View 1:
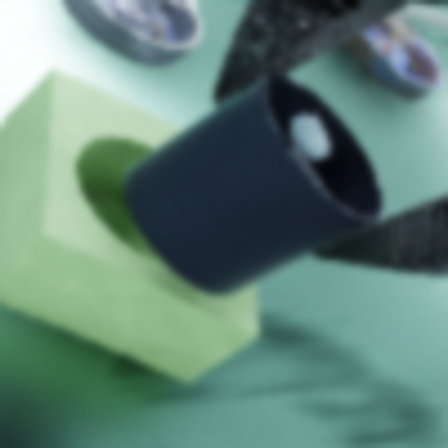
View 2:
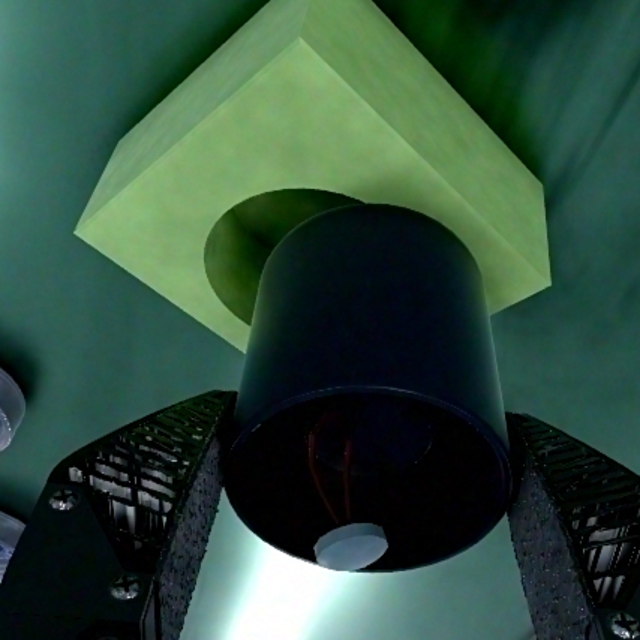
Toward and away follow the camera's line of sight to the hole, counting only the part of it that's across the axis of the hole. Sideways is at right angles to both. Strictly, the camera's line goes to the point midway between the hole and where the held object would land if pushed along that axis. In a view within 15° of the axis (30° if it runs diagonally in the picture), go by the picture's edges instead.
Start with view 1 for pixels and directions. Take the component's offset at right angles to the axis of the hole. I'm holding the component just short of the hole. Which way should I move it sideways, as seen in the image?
Left.
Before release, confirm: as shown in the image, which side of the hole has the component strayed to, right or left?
Right
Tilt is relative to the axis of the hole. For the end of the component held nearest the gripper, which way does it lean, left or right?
right
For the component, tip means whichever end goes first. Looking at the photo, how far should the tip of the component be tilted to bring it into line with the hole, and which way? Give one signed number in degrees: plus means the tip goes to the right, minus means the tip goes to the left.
6°
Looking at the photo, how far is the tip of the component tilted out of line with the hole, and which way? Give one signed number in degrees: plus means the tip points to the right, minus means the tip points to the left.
-6°
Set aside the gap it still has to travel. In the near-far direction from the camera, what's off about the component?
It's too near the camera.
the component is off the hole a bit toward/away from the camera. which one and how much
toward, 4.4 mm
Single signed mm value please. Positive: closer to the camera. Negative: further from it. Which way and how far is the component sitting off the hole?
4.4
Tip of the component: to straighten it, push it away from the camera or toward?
Away
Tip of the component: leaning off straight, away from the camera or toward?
Toward
